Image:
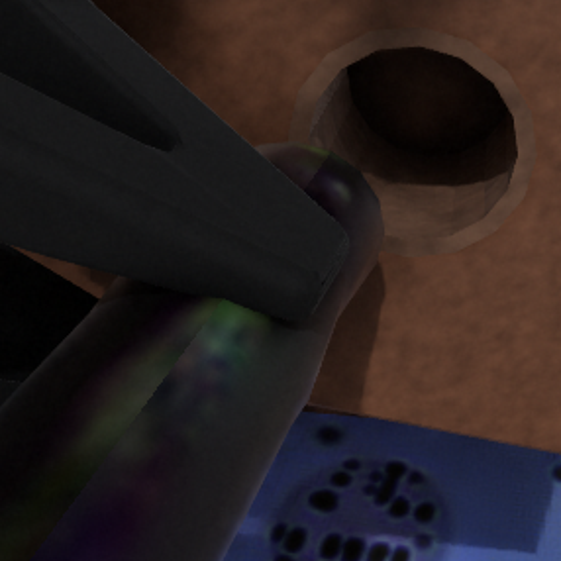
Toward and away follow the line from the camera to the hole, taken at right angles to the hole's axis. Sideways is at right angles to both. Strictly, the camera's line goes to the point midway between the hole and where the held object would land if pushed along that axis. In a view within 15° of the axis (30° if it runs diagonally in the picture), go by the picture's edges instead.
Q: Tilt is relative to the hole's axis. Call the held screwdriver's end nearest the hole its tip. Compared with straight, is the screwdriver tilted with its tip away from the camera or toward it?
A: It's tilted with its tip away from the camera.
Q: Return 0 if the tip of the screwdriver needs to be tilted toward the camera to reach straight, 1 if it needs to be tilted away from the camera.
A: 0
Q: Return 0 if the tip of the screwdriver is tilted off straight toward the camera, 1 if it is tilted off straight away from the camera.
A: 1
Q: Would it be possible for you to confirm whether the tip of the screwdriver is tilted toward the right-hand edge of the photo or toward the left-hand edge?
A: It is tilted toward the right-hand edge.
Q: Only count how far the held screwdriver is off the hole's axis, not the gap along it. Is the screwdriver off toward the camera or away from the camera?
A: away from the camera
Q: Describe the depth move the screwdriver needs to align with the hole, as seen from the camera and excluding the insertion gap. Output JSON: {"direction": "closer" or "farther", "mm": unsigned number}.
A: {"direction": "closer", "mm": 10}
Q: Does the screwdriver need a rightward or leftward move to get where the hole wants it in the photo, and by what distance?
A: Rightward, 9 mm
